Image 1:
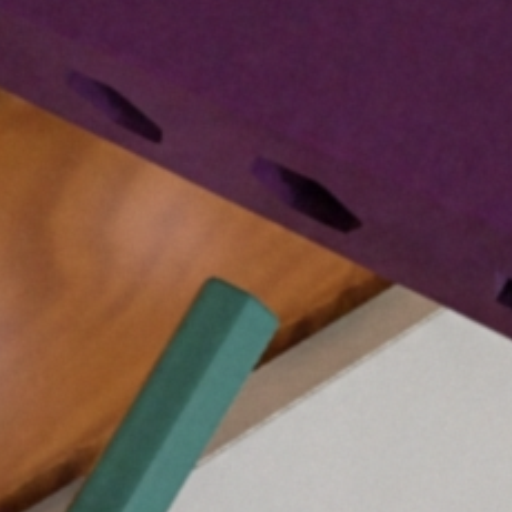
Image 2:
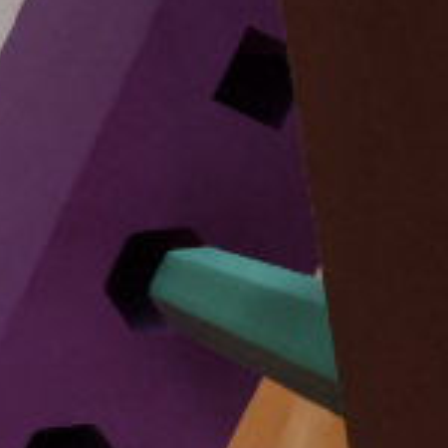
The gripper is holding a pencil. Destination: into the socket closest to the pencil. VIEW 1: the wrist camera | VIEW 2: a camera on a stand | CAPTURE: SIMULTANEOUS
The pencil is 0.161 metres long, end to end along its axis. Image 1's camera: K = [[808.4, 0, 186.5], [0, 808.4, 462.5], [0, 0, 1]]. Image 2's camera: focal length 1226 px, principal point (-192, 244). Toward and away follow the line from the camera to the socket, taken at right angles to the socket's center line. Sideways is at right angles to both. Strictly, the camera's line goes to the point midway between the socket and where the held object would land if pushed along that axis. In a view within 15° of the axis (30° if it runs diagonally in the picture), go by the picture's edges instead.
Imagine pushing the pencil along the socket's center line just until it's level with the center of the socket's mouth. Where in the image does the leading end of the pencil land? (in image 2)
(146, 263)

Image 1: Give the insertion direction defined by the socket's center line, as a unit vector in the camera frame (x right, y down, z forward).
[0.51, -0.85, -0.10]

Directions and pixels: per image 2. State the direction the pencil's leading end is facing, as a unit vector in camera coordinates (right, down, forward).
[-0.01, -0.10, 1.00]

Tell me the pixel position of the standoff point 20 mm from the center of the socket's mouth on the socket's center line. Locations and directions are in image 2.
(247, 328)

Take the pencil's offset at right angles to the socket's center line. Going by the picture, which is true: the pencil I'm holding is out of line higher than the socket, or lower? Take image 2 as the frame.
higher

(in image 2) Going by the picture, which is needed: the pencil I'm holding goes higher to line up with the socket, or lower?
lower

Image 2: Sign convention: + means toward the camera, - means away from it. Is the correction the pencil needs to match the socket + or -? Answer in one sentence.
The correction is -.

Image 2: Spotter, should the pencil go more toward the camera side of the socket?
No

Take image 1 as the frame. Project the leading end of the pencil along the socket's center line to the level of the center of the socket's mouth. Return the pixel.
(307, 189)

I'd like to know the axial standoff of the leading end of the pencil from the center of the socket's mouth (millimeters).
12 mm

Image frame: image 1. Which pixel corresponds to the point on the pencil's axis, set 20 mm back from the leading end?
(132, 483)

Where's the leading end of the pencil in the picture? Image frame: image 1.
(242, 300)

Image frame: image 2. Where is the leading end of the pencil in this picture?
(190, 287)

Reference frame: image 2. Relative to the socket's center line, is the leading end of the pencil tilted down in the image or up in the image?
Down

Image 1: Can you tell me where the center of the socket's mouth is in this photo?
(304, 196)

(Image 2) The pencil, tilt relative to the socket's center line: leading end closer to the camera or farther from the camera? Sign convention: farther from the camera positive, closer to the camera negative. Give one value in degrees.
7

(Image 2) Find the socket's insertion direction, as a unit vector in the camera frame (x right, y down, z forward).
[-0.11, -0.19, 0.98]

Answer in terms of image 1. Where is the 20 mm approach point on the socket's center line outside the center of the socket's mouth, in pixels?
(197, 377)

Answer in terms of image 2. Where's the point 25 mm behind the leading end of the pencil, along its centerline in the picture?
(292, 328)

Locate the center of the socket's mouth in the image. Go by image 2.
(163, 281)

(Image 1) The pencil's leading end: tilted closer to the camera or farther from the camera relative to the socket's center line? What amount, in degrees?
Farther, 8°

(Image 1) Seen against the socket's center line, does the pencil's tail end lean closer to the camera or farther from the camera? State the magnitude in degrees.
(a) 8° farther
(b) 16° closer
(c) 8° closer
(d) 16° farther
c
